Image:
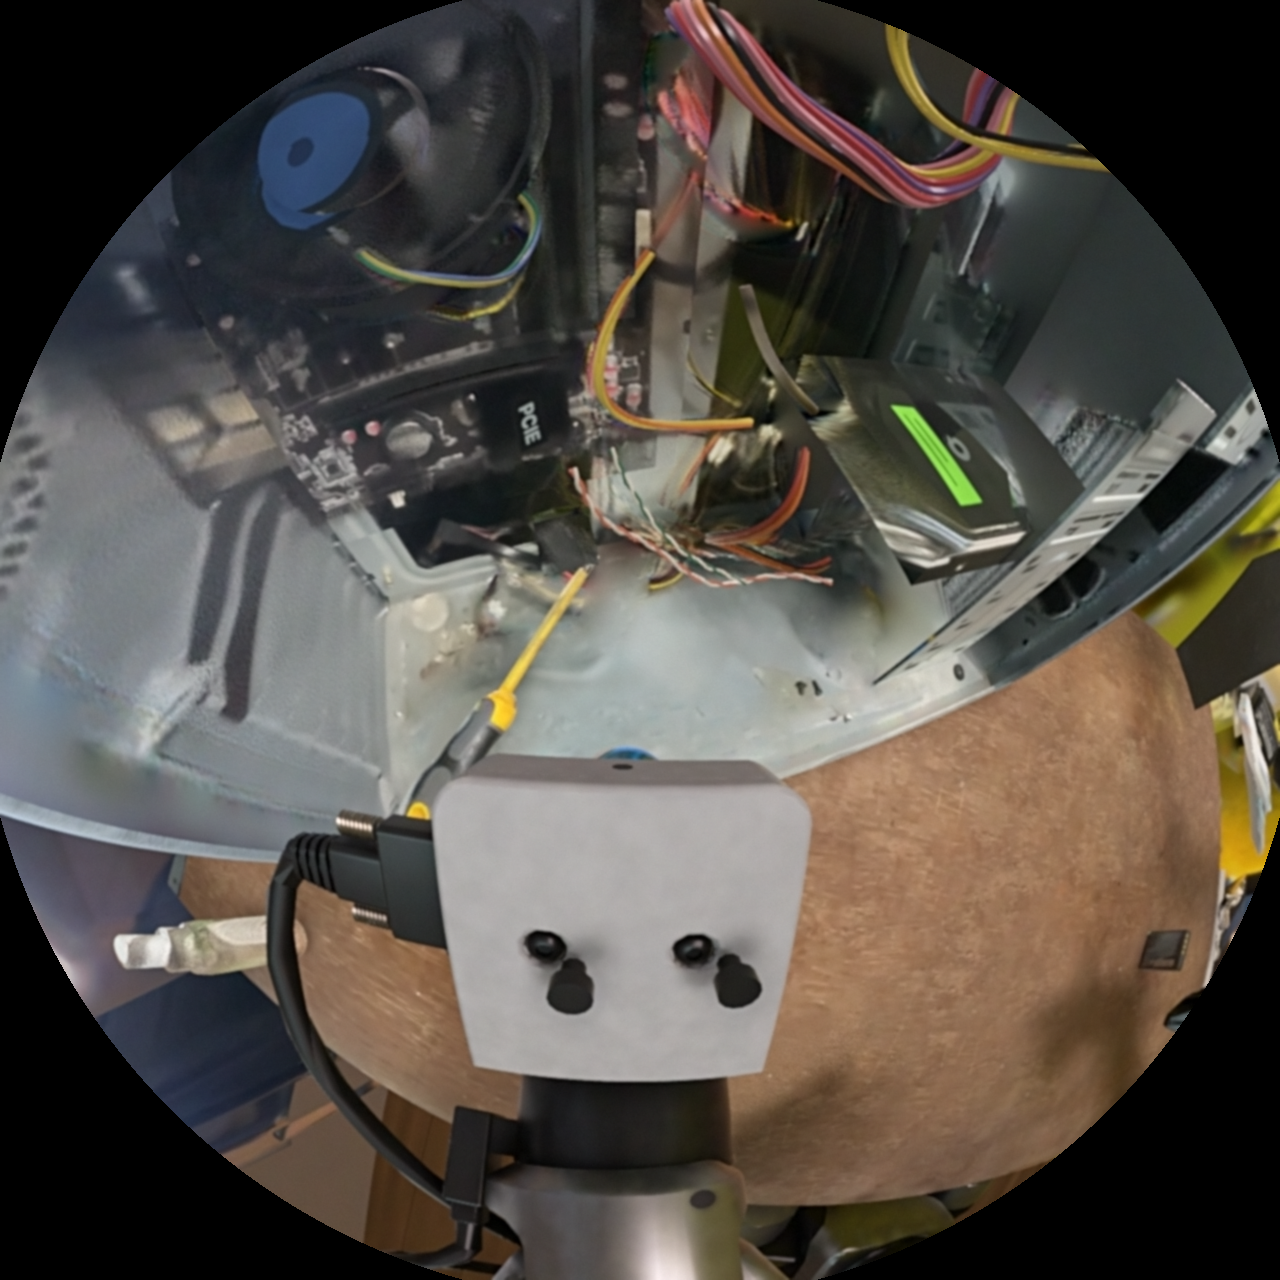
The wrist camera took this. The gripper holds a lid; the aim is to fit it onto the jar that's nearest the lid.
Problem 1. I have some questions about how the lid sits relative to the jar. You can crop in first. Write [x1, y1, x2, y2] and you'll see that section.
[560, 740, 720, 900]
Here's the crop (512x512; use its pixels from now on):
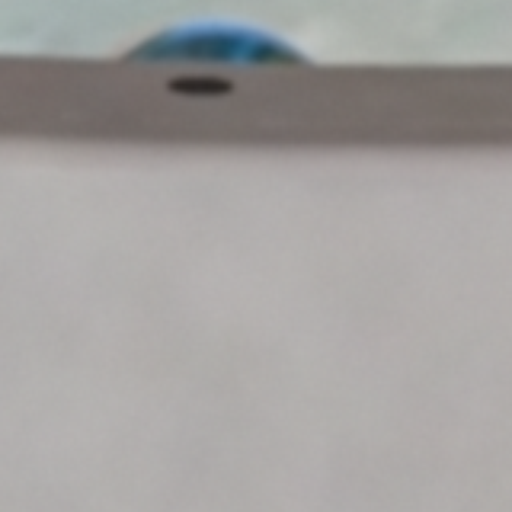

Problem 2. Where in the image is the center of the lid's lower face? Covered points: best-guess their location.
[214, 162]

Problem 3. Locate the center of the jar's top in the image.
[177, 117]

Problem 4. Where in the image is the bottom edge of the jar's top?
[176, 216]

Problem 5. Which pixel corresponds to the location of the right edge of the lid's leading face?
[357, 161]

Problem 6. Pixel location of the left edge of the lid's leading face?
[71, 160]

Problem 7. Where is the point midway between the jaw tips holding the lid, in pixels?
[216, 91]

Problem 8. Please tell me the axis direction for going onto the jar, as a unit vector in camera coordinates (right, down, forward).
[-0.02, 0.42, 0.91]

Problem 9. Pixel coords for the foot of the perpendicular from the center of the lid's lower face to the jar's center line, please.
[169, 85]

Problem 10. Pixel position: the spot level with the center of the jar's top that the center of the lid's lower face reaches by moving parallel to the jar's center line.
[216, 184]

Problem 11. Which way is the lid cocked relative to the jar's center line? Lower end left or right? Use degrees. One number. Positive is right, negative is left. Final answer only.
-0.9

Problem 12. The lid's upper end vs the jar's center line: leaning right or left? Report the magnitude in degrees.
right, 0.9°

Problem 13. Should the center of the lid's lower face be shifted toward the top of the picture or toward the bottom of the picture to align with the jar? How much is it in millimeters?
up, 9 mm

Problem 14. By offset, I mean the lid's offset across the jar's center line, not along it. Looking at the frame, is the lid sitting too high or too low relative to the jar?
Too low

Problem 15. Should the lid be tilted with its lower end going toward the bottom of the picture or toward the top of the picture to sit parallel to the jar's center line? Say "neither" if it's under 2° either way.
down

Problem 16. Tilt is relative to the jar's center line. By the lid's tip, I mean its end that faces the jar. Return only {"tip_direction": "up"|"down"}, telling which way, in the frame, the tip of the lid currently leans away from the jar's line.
{"tip_direction": "up"}
